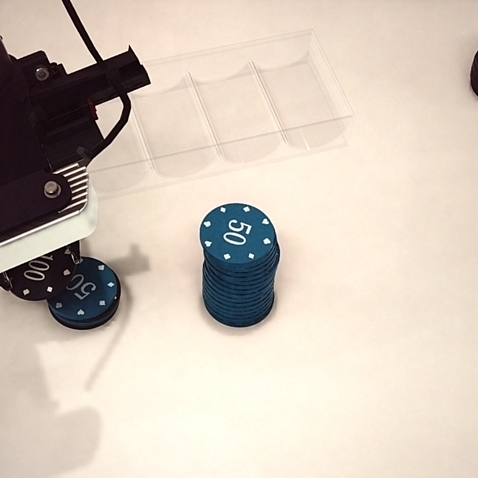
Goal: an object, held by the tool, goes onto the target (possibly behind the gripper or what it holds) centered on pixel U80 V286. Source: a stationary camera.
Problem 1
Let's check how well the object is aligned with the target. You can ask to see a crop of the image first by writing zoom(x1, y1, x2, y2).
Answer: zoom(0, 180, 180, 360)
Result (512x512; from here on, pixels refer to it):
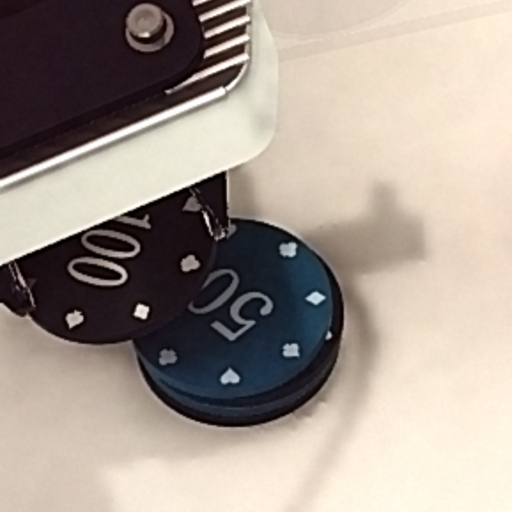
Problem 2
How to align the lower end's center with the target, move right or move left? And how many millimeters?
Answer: right, 19.5 mm
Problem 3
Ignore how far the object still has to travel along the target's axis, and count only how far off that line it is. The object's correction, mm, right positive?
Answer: 19.5 mm
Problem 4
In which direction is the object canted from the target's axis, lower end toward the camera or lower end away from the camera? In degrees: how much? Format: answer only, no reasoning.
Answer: away, 2°
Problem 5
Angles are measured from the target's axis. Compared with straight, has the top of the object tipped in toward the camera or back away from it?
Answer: It has tipped 2 degrees in toward the camera.
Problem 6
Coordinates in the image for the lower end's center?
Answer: [114, 252]
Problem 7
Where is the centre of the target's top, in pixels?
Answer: [228, 302]
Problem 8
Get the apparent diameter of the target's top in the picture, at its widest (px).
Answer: 207 px
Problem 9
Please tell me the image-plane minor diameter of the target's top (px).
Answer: 171 px
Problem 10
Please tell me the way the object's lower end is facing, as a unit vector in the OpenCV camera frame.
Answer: [0.12, 0.53, 0.84]
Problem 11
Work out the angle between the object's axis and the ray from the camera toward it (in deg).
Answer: 35°
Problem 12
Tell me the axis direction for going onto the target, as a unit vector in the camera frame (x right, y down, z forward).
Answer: [-0.04, 0.58, 0.81]
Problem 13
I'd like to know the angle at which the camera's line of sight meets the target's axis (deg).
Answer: 34°
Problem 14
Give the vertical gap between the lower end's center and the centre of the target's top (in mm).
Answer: 17.0 mm
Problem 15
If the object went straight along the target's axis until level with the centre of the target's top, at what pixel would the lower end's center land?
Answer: [122, 304]
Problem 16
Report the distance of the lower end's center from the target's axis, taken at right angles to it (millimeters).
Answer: 19.7 mm
